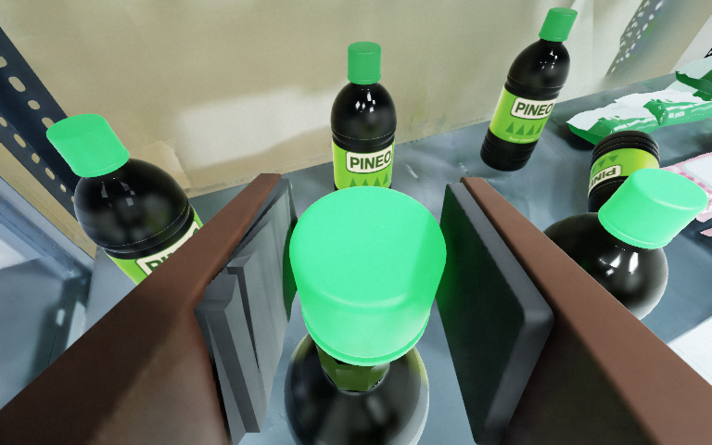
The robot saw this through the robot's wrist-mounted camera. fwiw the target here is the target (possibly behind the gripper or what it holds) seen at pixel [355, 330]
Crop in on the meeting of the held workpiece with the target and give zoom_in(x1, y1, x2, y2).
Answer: zoom_in(220, 165, 500, 445)
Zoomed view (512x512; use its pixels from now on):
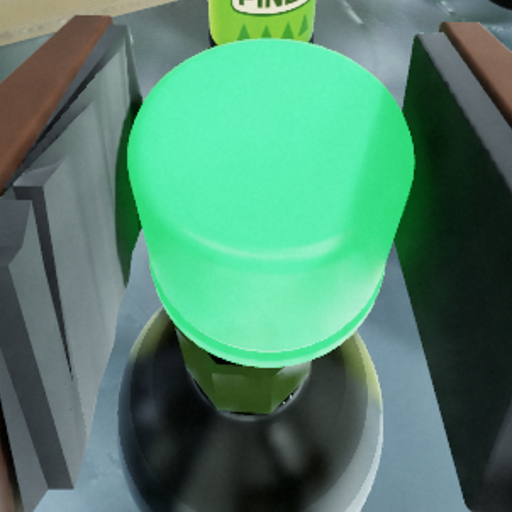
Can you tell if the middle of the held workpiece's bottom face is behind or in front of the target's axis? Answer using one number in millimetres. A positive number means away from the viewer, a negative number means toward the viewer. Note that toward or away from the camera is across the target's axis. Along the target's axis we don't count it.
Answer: -3.2
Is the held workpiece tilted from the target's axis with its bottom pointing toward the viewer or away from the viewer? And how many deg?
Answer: 2° away
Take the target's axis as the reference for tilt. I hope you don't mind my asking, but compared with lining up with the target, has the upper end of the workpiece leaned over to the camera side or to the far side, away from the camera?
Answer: Camera side
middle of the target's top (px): (247, 301)
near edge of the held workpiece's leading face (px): (267, 368)
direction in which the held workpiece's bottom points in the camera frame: [0.01, 0.65, 0.76]
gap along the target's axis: 24.7 mm
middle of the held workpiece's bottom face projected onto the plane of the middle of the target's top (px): (263, 320)
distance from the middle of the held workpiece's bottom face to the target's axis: 4.2 mm
